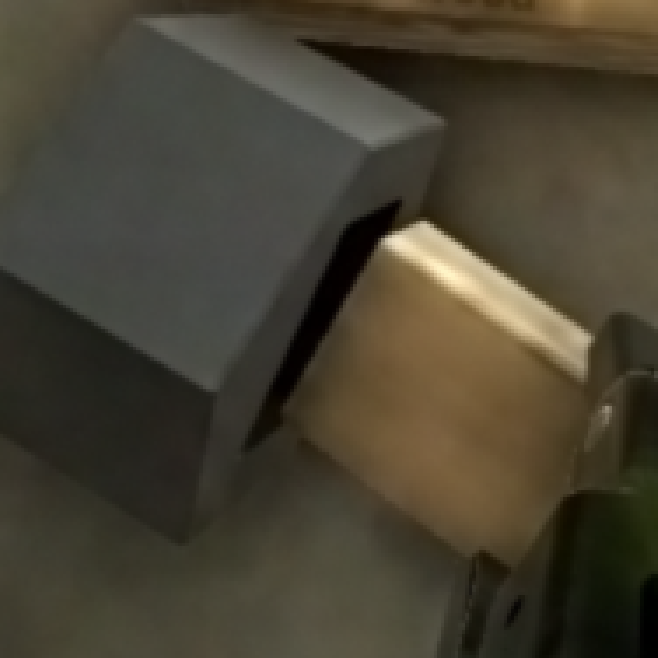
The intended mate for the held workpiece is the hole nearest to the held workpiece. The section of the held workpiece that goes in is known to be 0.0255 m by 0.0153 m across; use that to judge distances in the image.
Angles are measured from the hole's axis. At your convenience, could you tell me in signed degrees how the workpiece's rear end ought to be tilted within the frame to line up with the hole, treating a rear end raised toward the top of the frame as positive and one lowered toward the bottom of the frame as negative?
+4°

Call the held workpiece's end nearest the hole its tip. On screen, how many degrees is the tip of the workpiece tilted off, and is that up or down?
4°, up

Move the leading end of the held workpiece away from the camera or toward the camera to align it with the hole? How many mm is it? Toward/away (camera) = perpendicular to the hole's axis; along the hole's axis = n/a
toward, 0.3 mm

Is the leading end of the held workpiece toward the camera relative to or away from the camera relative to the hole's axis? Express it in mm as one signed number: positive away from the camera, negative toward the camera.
+0.3

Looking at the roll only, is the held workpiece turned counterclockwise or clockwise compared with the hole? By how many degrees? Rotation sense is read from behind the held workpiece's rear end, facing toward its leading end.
clockwise, 1°

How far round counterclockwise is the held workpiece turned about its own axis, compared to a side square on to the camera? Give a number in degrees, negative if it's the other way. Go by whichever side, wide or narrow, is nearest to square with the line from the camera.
+21

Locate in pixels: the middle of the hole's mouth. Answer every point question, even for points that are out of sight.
[324, 323]

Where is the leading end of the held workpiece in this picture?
[351, 314]

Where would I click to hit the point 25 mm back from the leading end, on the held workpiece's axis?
[529, 436]

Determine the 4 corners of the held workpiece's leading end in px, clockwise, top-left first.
[381, 234], [422, 217], [324, 385], [275, 418]

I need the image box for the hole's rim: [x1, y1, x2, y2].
[235, 195, 405, 462]

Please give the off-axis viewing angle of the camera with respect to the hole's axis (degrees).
78°

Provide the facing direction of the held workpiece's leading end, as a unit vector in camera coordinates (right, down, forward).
[-0.83, -0.53, 0.18]

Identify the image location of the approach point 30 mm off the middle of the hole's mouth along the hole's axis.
[550, 452]

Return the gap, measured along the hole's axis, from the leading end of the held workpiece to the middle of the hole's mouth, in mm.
2.2 mm

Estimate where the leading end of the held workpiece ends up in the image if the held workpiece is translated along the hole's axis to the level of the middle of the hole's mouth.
[335, 305]
